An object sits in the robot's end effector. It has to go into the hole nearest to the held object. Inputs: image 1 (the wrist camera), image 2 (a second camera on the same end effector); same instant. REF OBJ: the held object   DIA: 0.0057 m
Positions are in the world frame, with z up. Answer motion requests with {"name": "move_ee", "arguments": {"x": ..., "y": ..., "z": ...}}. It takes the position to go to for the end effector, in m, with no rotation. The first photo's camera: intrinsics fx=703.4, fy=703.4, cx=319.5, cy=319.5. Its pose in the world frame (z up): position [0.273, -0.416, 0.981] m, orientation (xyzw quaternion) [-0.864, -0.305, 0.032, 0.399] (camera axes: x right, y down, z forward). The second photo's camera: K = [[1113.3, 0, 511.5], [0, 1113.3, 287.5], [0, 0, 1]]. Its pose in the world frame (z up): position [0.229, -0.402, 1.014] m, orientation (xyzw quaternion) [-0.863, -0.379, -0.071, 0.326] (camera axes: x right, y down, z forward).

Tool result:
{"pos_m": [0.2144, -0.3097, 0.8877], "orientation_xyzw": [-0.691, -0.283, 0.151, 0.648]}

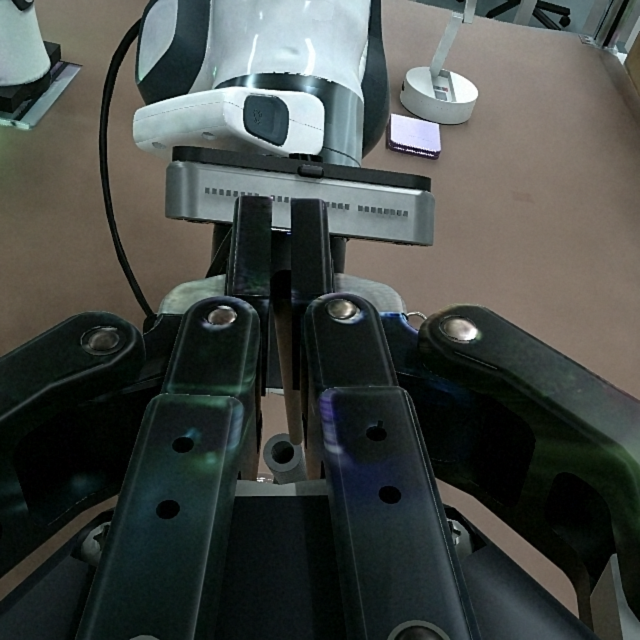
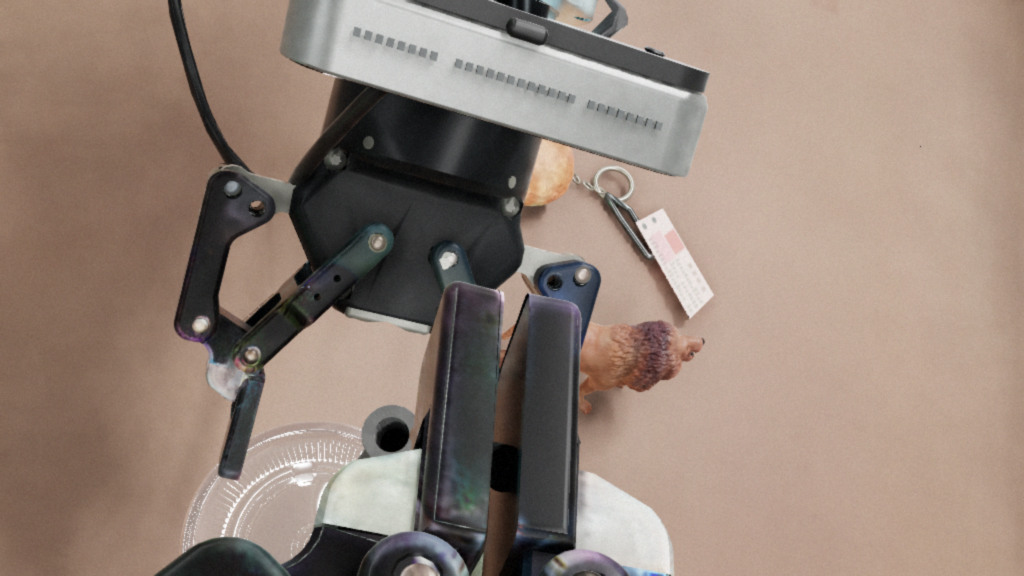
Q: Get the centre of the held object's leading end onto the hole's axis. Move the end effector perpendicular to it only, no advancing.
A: {"name": "move_ee", "arguments": {"x": 0.2055, "y": -0.3137, "z": 0.8857}}
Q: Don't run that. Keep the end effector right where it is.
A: {"name": "move_ee", "arguments": {"x": 0.2144, "y": -0.3097, "z": 0.8877}}
